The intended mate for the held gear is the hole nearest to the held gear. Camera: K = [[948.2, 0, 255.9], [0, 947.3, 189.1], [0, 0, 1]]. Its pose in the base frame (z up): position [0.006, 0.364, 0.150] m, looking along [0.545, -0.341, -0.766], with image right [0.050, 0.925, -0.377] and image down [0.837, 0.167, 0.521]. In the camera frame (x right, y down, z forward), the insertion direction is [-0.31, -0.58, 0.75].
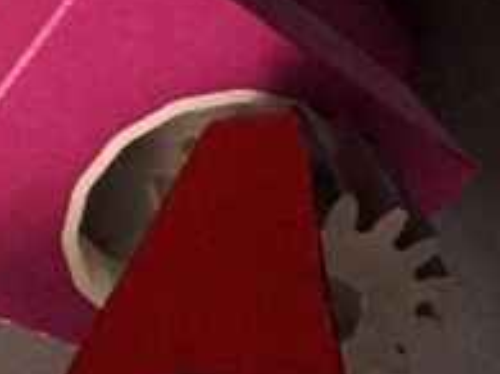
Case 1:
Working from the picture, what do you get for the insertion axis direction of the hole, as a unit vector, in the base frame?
[-0.09, -0.64, -0.76]
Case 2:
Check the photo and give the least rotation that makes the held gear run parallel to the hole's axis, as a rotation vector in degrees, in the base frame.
[-4, 3, -2]
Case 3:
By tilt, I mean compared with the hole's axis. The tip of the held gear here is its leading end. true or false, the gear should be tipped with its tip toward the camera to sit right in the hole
true
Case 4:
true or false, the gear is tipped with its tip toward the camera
false
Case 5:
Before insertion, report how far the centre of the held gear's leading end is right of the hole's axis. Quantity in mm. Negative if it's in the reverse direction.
7.8
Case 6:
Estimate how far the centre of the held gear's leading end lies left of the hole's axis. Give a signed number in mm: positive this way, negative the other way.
-7.8
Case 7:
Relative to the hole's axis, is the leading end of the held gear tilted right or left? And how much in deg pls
right, 2°
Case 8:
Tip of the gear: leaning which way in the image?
Right
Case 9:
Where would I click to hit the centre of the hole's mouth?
x=215, y=222
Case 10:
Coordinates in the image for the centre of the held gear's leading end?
x=266, y=218
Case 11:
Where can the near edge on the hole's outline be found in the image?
x=162, y=120
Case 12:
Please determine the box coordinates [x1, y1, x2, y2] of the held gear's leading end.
[138, 102, 388, 317]
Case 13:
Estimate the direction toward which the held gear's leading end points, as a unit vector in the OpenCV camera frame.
[-0.25, -0.54, 0.80]
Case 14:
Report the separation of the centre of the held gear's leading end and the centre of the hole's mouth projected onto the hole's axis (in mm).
4.6 mm
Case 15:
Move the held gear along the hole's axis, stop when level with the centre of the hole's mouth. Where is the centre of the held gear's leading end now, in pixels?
x=257, y=201
